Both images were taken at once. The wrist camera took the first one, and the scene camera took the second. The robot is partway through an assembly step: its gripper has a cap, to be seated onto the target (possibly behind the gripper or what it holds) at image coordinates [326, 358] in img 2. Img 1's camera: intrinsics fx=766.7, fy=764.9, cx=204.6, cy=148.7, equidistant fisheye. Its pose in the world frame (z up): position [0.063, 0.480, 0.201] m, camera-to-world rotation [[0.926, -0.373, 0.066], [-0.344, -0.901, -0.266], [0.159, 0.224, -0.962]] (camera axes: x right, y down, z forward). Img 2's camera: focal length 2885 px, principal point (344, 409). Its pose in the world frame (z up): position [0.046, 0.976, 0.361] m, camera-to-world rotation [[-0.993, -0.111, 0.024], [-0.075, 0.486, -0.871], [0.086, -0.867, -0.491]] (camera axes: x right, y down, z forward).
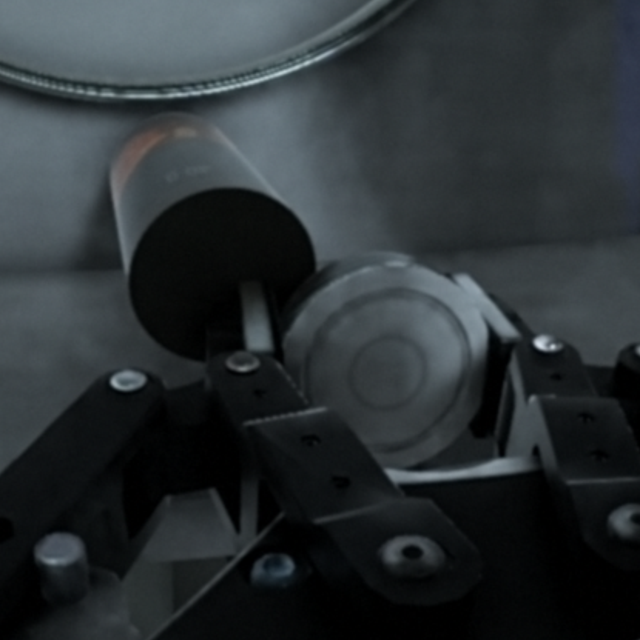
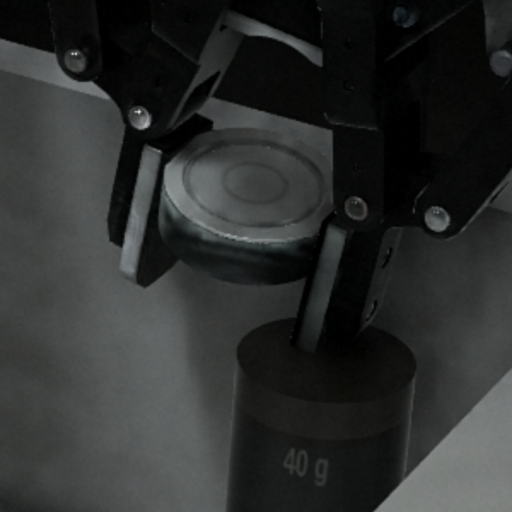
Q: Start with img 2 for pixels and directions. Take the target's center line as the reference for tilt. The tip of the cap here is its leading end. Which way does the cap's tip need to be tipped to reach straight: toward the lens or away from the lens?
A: Toward the lens, by 12°.

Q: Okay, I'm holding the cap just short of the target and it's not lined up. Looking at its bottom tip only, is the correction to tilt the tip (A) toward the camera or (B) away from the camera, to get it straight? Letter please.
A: A

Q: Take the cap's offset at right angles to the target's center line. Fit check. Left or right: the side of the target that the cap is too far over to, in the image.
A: Left

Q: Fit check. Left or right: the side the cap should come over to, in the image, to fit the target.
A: Right

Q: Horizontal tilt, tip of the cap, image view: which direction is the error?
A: Left

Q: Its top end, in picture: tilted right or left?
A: right

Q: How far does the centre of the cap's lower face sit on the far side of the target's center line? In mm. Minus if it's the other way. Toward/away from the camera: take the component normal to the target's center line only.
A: 18.2

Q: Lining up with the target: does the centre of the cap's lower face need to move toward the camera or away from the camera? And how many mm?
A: toward, 18.2 mm
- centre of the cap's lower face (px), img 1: (372, 352)
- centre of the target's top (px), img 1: (224, 279)
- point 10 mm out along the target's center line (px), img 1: (234, 298)
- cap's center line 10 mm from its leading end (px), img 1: (384, 368)
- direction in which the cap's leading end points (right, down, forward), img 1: [-0.02, -0.06, 1.00]
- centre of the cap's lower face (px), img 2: (248, 227)
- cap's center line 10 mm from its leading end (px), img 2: (253, 192)
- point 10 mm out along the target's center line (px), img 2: (330, 318)
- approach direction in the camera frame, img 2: [-0.09, 0.87, 0.49]
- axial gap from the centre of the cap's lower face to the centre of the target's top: 21.6 mm
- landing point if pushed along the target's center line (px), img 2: (241, 312)
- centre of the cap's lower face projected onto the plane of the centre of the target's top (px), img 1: (338, 307)

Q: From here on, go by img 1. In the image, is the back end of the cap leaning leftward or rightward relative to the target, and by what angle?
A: Leftward, 8°
